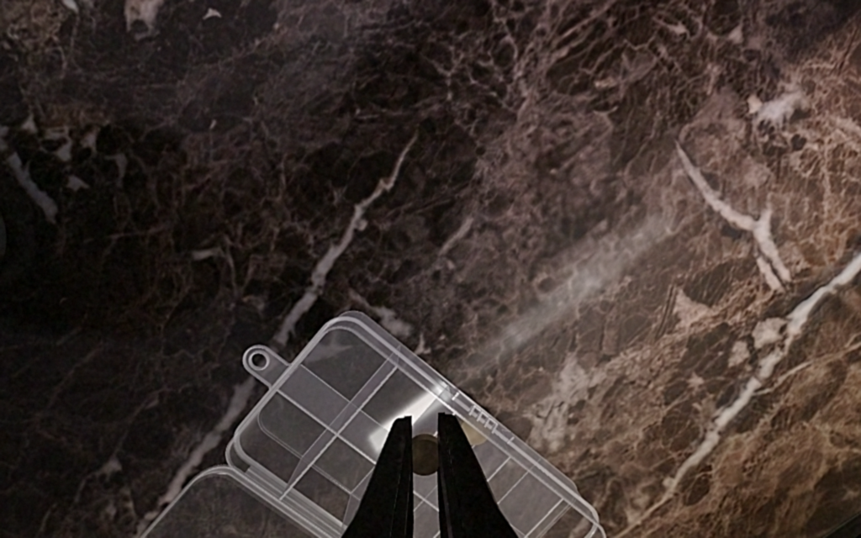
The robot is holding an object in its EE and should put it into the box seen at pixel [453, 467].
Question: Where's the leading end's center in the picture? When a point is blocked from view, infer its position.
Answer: [424, 448]
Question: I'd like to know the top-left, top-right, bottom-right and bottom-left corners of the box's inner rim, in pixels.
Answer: [455, 413], [509, 456], [450, 518], [397, 478]
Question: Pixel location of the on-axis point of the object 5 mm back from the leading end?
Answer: [424, 459]
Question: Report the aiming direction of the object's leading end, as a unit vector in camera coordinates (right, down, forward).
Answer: [-0.03, -0.11, 0.99]
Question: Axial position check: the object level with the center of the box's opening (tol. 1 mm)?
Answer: no
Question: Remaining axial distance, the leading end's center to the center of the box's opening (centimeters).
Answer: 0.41 cm
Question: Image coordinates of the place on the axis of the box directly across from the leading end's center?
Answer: [454, 476]
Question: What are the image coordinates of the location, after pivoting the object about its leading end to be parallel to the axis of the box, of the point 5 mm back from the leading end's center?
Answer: [424, 459]
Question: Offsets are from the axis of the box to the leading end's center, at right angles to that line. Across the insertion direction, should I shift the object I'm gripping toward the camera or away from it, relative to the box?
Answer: I should shift it away from the camera.
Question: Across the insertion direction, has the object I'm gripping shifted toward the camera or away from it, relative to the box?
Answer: It has shifted toward the camera.
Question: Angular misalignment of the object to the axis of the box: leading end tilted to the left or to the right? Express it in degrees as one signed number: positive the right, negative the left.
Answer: 0
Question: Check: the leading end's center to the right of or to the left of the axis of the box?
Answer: left
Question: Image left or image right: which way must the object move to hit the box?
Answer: Image right
